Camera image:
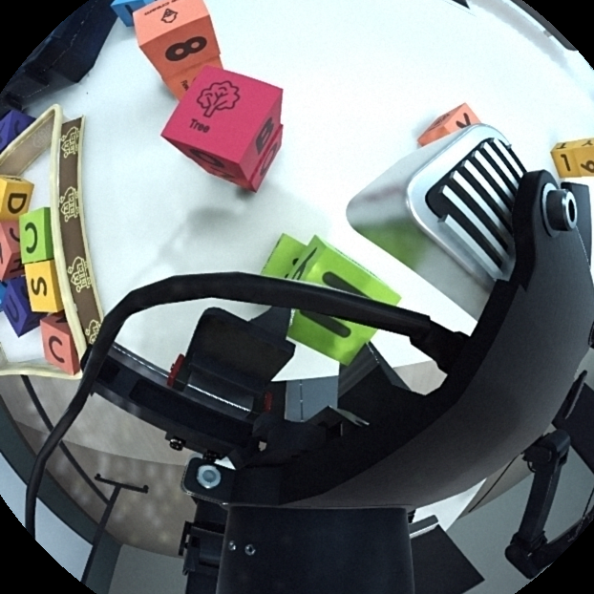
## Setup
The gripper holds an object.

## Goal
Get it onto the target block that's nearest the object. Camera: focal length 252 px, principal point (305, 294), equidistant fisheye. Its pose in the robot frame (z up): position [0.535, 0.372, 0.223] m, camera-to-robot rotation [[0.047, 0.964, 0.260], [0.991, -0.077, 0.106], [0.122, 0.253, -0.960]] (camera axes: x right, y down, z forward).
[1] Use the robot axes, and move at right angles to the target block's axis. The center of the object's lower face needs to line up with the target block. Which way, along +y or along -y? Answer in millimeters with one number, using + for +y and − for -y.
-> -17.5
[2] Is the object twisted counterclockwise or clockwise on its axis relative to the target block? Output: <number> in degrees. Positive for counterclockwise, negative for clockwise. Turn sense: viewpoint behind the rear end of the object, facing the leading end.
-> -1
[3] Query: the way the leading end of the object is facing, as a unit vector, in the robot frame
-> [-0.09, 0.05, -0.99]
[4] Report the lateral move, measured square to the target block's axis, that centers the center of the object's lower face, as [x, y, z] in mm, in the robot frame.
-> [-1.2, -17.5, 0.0]
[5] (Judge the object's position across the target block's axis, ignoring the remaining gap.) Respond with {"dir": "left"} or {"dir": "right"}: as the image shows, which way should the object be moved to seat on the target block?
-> {"dir": "left"}
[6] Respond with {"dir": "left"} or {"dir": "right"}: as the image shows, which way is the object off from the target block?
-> {"dir": "right"}
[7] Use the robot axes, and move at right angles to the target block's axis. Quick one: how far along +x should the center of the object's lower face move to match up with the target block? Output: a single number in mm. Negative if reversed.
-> -1.2
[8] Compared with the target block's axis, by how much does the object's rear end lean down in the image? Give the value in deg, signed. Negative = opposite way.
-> 6
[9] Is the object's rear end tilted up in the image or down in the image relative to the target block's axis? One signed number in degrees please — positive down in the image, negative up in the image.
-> 6
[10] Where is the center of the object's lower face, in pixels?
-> (325, 283)
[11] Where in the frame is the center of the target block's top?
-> (298, 280)
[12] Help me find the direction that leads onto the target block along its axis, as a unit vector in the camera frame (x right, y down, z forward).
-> [-0.12, -0.25, 0.96]
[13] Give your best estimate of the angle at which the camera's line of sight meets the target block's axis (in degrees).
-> 13 deg
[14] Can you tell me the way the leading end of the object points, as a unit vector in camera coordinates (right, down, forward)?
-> [-0.08, -0.35, 0.94]
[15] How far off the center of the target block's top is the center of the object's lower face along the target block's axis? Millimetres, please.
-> Hard to tell when looking along the axis: about 1 to 20 mm. A side view would settle it.
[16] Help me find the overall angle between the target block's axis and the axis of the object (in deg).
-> 6 deg
